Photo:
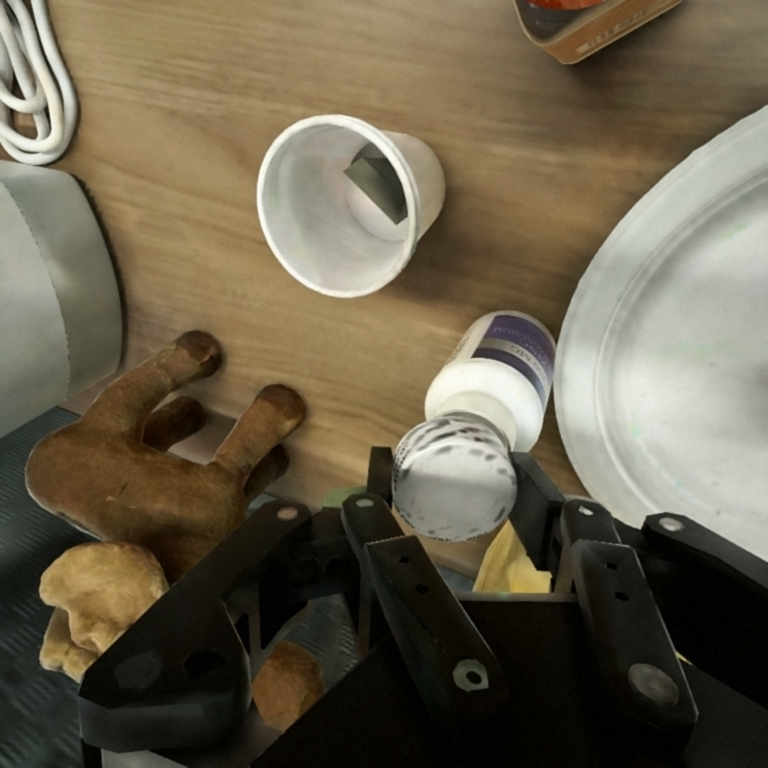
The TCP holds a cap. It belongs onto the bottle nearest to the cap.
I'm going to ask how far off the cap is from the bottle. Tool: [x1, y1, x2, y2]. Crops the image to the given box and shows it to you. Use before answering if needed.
[380, 350, 550, 520]
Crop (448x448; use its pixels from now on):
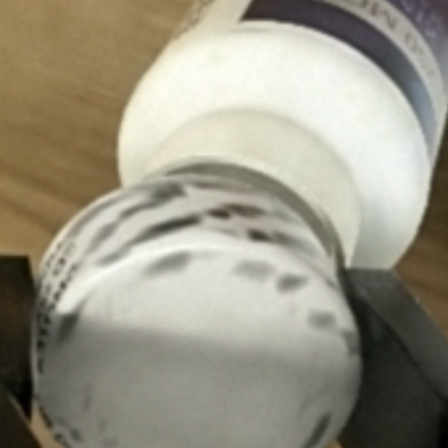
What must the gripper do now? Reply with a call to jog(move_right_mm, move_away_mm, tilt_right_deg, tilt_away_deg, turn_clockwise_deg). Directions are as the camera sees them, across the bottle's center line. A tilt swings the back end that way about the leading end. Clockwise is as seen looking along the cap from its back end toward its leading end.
jog(3.2, -1.6, -20, 12, 0)
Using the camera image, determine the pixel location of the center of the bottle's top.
(229, 253)
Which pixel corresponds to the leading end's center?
(181, 300)
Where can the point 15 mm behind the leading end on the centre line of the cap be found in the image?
(196, 370)
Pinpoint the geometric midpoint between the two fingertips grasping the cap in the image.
(175, 323)
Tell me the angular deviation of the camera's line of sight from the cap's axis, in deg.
34°
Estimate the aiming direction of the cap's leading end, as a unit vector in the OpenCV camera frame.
[0.00, -0.40, 0.92]
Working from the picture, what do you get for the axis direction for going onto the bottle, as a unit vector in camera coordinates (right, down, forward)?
[0.39, -0.45, 0.80]
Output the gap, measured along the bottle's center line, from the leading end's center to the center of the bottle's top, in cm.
1.13 cm
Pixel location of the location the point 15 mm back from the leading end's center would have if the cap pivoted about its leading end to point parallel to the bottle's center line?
(146, 373)
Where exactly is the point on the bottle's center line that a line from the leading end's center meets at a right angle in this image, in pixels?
(207, 302)
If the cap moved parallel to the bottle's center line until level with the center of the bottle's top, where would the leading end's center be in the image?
(204, 251)
